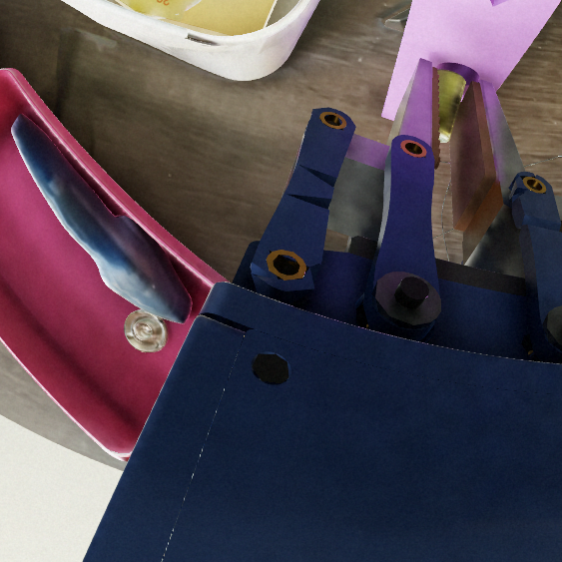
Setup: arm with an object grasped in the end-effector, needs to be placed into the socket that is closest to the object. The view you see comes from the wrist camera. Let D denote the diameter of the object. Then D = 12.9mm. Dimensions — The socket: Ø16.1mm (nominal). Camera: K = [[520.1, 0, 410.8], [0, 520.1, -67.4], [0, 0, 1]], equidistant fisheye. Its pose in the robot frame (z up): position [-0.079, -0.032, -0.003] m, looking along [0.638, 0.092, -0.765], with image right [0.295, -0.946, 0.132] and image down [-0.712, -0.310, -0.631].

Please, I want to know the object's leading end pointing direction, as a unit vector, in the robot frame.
[0.99, 0.03, 0.11]

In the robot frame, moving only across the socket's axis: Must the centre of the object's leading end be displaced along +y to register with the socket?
no

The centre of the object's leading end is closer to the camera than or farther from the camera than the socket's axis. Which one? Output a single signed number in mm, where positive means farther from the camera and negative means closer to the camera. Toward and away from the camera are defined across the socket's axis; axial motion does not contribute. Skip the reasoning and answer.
-0.4

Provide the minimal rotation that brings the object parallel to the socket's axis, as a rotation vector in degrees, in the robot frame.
[0, 6, -1]

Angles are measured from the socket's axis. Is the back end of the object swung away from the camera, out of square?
Yes
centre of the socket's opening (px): (457, 74)
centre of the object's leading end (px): (448, 75)
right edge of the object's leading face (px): (466, 80)
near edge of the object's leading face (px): (450, 69)
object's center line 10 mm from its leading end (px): (441, 102)
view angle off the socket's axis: 64°
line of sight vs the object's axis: 70°
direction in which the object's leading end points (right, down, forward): [0.28, -0.79, 0.55]
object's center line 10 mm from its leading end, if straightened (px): (441, 101)
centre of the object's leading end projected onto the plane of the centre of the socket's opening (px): (450, 71)
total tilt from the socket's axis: 7°
